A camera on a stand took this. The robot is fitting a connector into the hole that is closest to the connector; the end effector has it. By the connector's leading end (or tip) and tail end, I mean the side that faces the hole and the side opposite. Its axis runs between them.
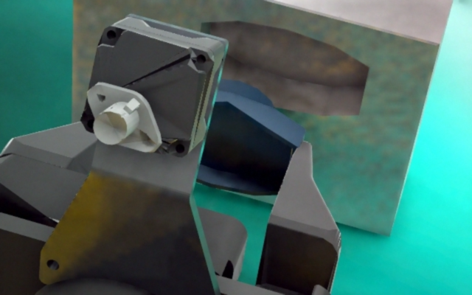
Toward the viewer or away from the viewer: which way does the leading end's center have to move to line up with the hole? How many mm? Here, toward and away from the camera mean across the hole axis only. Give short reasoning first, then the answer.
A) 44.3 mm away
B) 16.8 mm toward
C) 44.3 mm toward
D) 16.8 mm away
Leading end at (236, 107), hole at (280, 69)
Gap along the axis ≈ 7.1 mm
Pushed straight in, it lands at (242, 92)
Its miss has a component of 36.0 px away from the viewer
Scale that way ≈ 2.14 px/mm
Offset = 36.0 / 2.14 = 16.8 mm
Answer: B
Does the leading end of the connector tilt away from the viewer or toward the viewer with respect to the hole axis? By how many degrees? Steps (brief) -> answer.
Leading end at (236, 107)
20 mm back along its center line: (219, 143)
If it were straight, that would be at (218, 150)
The difference has a component of 6.4 px toward the viewer
At about 2.08 px/mm, that's 6.4 / 2.08 = 3.1 mm
Its tail end leans asin(3.1 / 20) = 9° that way, so its leading end points away from the viewer
Answer: Away, 9°
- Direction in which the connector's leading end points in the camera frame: [0.26, -0.59, 0.77]
